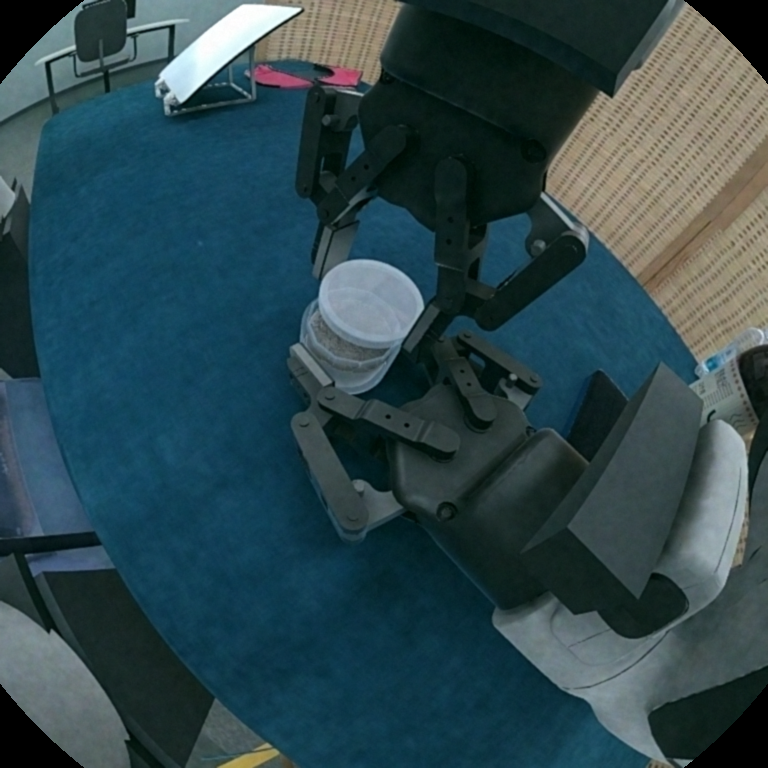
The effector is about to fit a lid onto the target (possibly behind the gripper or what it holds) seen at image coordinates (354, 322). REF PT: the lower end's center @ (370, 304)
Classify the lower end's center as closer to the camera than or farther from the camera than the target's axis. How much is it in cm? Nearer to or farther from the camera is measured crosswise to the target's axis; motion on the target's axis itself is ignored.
Farther, 1.38 cm
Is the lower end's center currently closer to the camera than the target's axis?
No
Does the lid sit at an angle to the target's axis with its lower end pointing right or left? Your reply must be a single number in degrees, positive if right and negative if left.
0
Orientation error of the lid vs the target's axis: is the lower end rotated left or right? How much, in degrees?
0 degrees
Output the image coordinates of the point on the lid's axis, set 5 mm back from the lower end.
(372, 298)
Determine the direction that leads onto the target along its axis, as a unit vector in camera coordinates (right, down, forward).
[-0.27, 0.44, 0.85]
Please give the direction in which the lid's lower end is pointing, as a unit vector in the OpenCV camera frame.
[-0.26, 0.42, 0.87]
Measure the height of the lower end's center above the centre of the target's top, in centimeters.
0.38 cm
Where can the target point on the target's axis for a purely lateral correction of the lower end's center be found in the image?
(356, 318)
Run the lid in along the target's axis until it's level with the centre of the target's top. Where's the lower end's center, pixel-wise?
(369, 308)
